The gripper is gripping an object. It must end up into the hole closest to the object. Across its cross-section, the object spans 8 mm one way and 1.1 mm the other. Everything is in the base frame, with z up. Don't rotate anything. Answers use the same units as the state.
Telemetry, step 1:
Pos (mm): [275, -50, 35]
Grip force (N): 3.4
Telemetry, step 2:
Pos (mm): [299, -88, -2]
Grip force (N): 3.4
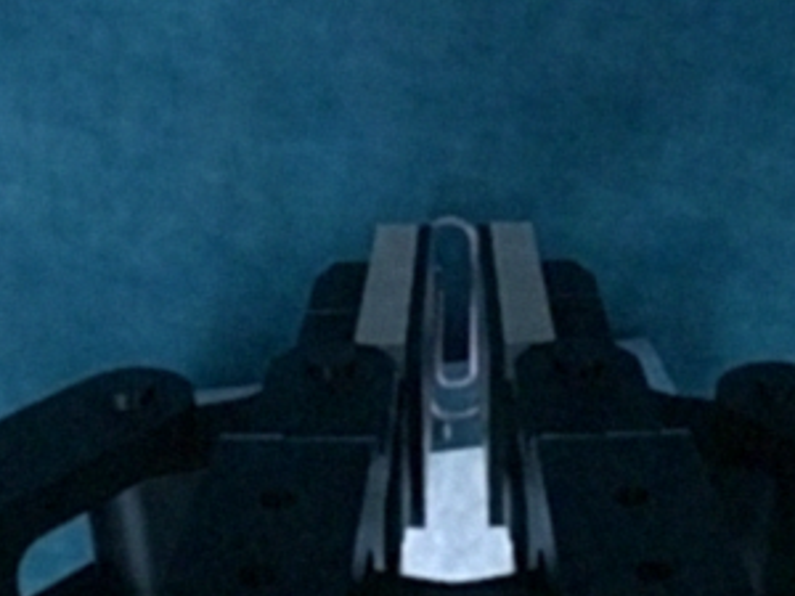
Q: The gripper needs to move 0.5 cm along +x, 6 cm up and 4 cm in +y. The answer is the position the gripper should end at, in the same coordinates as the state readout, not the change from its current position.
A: [304, -48, 58]
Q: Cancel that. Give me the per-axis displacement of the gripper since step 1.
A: [24, -38, -37]
